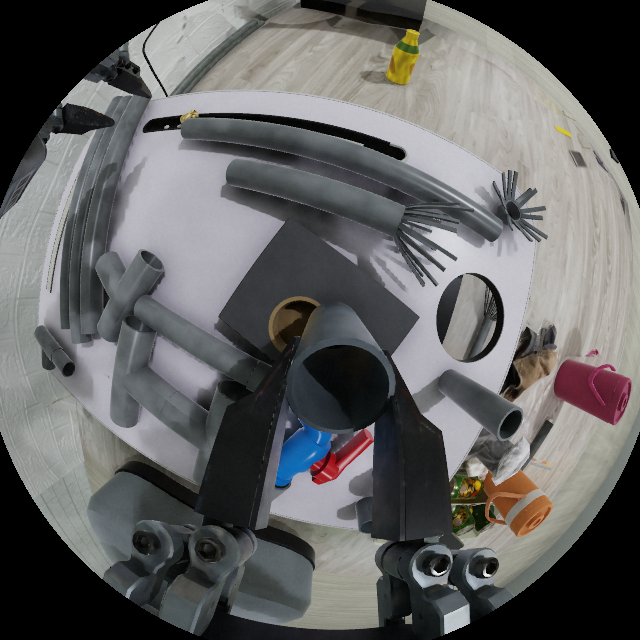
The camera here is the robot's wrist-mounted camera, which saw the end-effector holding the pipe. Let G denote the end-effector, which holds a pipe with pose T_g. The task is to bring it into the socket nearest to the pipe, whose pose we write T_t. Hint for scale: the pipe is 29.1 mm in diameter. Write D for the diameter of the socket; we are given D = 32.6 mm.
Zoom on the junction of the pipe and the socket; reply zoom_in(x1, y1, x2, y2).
zoom_in(230, 270, 430, 470)
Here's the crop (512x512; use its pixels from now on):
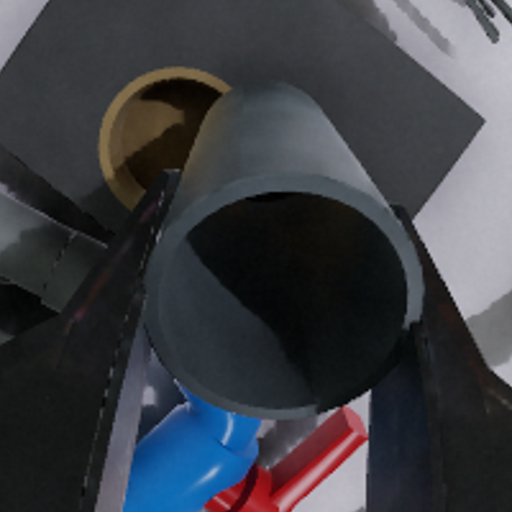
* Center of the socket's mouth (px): [177, 148]
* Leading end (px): [265, 146]
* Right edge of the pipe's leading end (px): [331, 146]
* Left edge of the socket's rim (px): [108, 148]
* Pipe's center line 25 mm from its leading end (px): [269, 178]
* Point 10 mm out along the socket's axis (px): [173, 154]
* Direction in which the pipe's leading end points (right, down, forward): [0.03, -0.20, 0.98]

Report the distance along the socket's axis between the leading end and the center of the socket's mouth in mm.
Can't tell exactly when looking along the axis: about 0 to 15 mm. A side view would help.
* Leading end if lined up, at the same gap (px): [174, 152]
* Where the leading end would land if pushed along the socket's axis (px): [263, 142]
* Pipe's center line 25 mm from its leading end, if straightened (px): [271, 163]

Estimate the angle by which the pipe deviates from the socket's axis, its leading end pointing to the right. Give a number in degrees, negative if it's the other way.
1

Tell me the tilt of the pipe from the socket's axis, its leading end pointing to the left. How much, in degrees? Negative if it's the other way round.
-1

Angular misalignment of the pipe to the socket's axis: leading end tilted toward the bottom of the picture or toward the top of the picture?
Up

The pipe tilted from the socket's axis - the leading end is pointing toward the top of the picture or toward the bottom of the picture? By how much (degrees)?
6 degrees up

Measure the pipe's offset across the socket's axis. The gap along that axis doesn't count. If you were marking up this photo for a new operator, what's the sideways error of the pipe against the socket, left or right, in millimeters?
Right, 19.8 mm

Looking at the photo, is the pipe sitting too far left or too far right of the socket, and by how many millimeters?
Too far right, 19.8 mm

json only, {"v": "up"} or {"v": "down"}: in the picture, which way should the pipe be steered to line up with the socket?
{"v": "down"}
